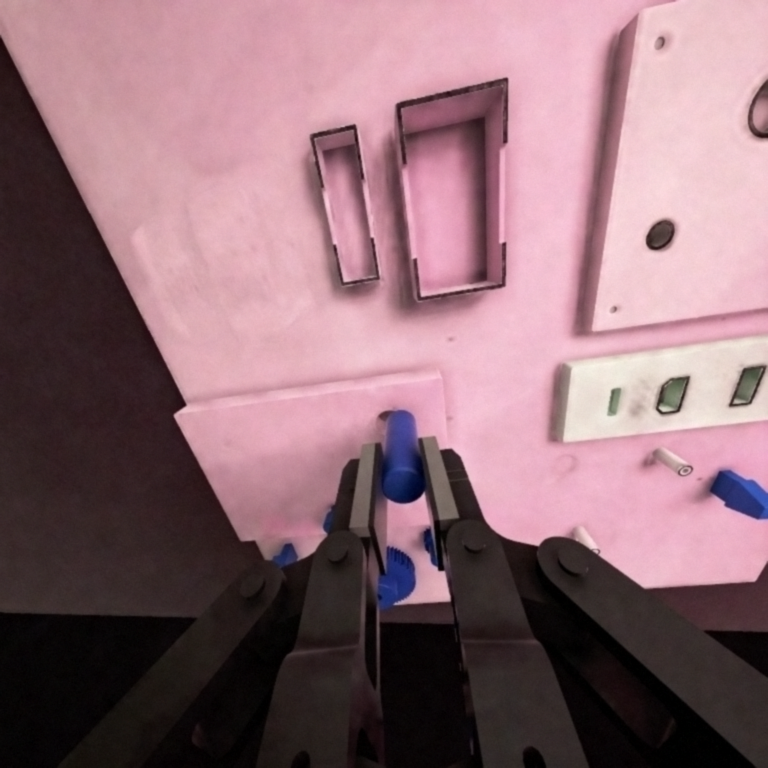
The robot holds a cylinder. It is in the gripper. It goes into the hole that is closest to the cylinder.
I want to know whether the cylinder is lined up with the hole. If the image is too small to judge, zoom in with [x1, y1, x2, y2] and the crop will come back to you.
[330, 380, 470, 520]
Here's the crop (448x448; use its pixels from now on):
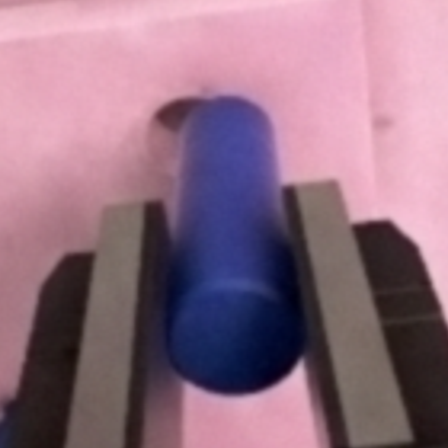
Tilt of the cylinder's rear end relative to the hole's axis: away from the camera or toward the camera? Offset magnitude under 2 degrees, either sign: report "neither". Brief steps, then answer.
If it were straight, the cylinder would be seen about 32° from end-on
It's seen about 27° from end-on
Its rear end leans 32 - 27 = 5° toward the camera, so its leading end points away from the camera
=> toward
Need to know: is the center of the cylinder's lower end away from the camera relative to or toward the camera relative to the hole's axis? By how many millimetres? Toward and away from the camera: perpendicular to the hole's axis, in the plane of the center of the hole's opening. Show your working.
Leading end at (227, 137), hole at (192, 139)
Gap along the axis ≈ 7.4 mm
Pushed straight in, it lands at (226, 114)
Its miss has a component of 24.8 px toward the camera
Scale that way ≈ 5.08 px/mm
Offset = 24.8 / 5.08 = 4.9 mm
=> 4.9 mm toward
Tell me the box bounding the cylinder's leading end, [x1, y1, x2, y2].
[179, 93, 275, 179]
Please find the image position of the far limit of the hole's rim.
(193, 179)
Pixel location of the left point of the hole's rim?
(145, 140)
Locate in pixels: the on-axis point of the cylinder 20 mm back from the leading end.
(229, 202)
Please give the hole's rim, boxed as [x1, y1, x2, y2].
[146, 99, 239, 179]
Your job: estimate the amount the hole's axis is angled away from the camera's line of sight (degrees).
32
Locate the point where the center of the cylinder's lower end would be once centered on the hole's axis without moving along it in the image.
(192, 163)
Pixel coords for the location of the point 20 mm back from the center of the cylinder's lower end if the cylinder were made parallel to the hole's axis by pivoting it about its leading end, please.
(232, 212)
